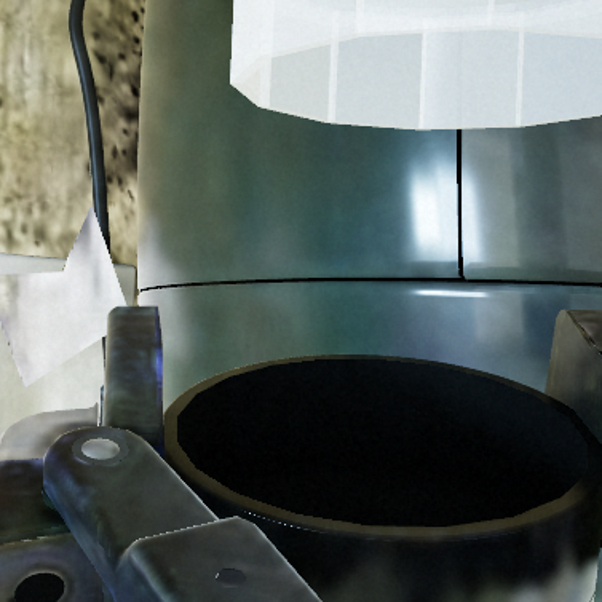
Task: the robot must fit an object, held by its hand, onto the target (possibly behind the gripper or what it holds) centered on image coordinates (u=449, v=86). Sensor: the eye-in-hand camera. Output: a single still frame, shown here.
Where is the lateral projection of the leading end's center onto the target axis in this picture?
(435, 440)

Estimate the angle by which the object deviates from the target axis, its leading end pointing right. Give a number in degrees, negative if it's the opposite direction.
1.0

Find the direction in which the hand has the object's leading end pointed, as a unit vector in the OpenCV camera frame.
[-0.03, -0.95, -0.33]

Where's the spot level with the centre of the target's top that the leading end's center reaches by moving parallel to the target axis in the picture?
(387, 118)

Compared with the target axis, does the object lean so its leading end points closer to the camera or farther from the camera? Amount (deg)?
closer, 21.3 deg

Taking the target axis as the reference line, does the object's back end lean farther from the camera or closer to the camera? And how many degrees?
farther, 21.3 deg

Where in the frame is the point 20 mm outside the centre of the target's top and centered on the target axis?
(442, 263)

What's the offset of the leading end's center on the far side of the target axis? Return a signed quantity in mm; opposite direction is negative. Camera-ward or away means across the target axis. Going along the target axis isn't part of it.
17

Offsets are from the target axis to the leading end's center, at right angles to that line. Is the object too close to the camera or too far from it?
Too far

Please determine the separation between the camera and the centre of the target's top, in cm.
14.2 cm

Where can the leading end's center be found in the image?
(374, 429)

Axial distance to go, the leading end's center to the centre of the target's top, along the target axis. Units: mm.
40 mm

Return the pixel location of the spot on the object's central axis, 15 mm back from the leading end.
(369, 534)

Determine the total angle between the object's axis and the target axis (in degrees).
21.3 deg
